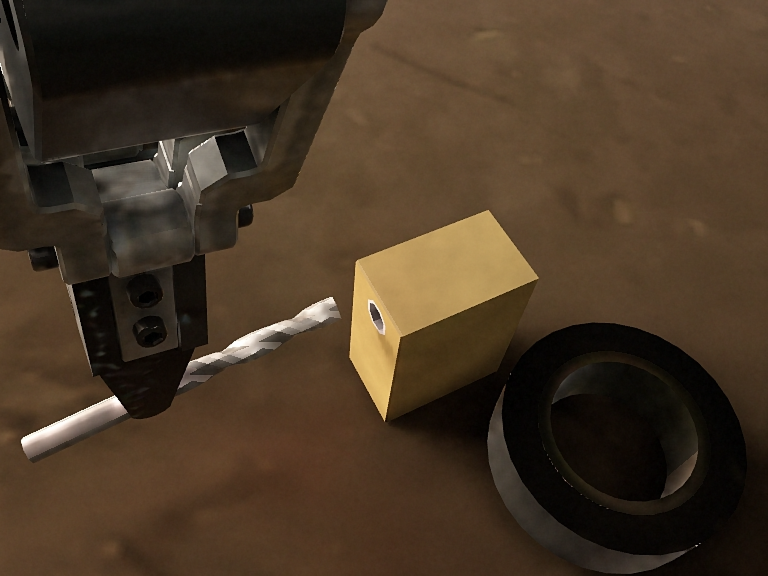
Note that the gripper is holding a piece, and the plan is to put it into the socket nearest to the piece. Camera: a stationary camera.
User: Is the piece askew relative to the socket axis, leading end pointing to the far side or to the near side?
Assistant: near side
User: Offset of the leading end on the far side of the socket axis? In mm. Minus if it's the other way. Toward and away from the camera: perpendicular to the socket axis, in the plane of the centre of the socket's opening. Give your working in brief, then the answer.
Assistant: Leading end at x=336, y=307, socket at x=376, y=317
Gap along the axis ≈ 6.9 mm
Pushed straight in, it lands at x=362, y=297
Its miss has a component of 5.0 px to the far side
Scale that way ≈ 1.19 px/mm
Offset = 5.0 / 1.19 = 4.2 mm
=> 4.2
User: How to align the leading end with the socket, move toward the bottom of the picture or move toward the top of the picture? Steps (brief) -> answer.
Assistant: Leading end at x=336, y=307, socket at x=376, y=317
Gap along the axis ≈ 6.9 mm
Pushed straight in, it lands at x=362, y=297
Its miss has a component of 23.7 px toward the top of the picture
Scale that way ≈ 4.31 px/mm
Offset = 23.7 / 4.31 = 5.5 mm
=> down
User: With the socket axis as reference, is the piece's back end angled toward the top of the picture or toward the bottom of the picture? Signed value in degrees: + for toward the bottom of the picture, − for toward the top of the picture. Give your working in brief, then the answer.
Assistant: Leading end at x=336, y=307
50 mm back along its center line: x=128, y=403
If it were straight, that would be at x=121, y=393
The difference has a component of 11.5 px toward the bottom of the picture
At about 4.68 px/mm, that's 11.5 / 4.68 = 2.5 mm
Its back end leans asin(2.5 / 50) = 3° that way, so its leading end points toward the top of the picture
=> 3
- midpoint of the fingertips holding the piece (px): x=147, y=407
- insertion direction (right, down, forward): [0.88, -0.35, 0.30]
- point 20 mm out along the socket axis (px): x=295, y=350
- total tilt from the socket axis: 5°
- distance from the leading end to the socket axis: 6.9 mm
